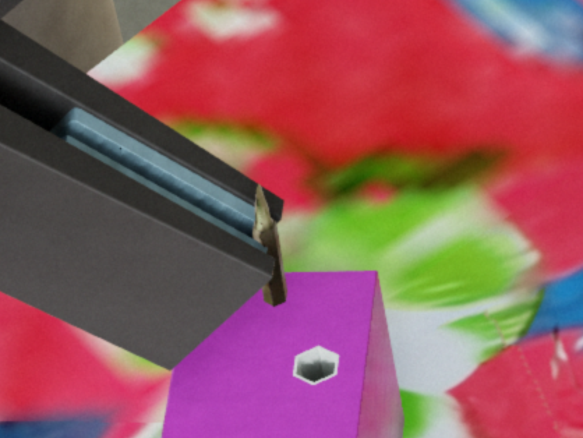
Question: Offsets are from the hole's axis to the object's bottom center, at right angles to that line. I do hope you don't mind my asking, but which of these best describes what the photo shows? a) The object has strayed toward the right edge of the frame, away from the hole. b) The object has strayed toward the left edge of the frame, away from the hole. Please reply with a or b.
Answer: b
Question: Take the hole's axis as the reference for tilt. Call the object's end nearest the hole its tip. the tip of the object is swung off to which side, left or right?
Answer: left
